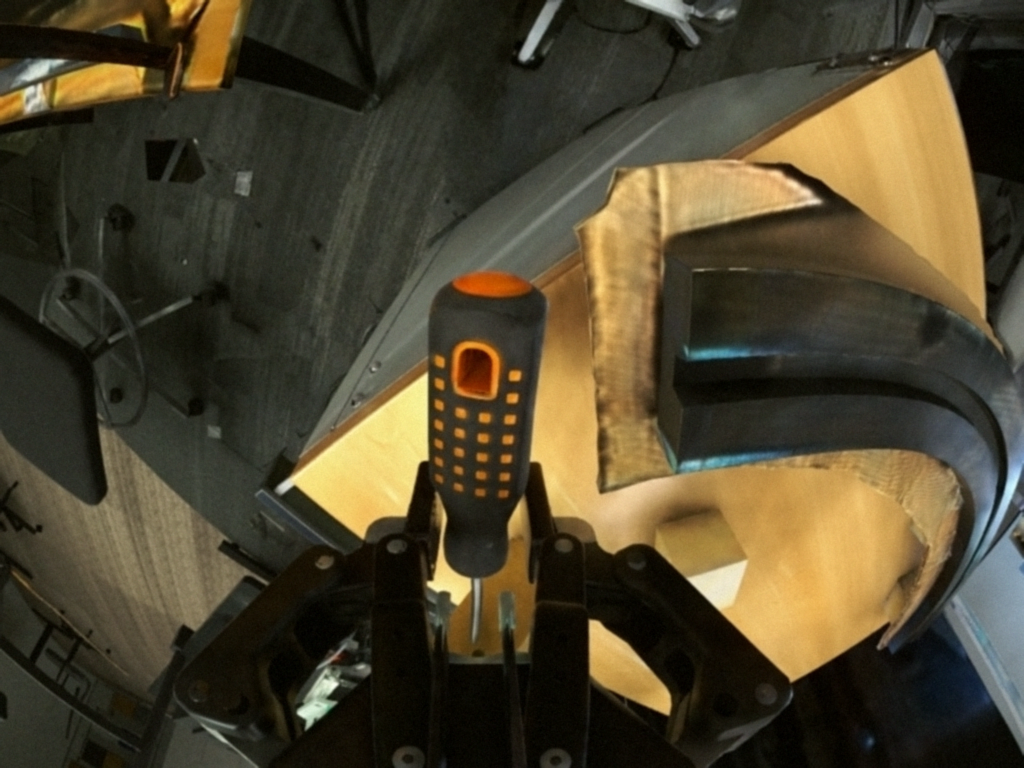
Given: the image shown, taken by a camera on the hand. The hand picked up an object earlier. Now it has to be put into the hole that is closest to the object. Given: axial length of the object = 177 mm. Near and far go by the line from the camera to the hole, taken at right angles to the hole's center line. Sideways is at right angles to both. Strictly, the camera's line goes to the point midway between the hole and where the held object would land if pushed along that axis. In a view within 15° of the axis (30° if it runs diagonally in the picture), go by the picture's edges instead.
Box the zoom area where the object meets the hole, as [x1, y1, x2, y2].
[410, 590, 510, 690]
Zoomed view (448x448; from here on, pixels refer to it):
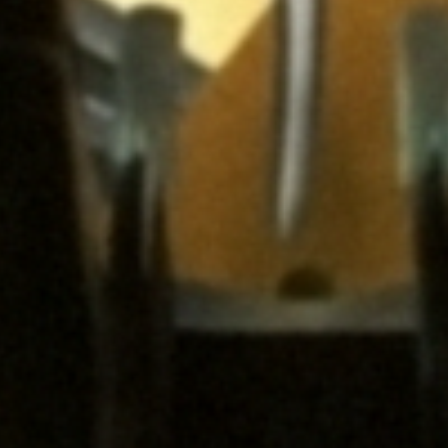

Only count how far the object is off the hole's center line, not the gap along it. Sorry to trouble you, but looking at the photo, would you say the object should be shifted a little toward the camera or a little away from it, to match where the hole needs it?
toward

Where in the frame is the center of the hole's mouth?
(306, 289)

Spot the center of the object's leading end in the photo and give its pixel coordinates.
(286, 240)

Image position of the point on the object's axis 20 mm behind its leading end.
(289, 155)

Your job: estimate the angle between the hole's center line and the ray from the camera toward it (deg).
32

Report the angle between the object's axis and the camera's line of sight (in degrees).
27

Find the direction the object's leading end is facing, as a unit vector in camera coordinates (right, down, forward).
[-0.08, 0.87, 0.48]

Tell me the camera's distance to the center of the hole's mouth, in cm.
22.9 cm

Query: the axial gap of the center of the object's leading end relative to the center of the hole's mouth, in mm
2.1

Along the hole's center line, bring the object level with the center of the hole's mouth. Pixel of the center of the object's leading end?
(292, 248)

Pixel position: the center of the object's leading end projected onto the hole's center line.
(300, 282)

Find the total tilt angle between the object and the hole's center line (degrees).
20
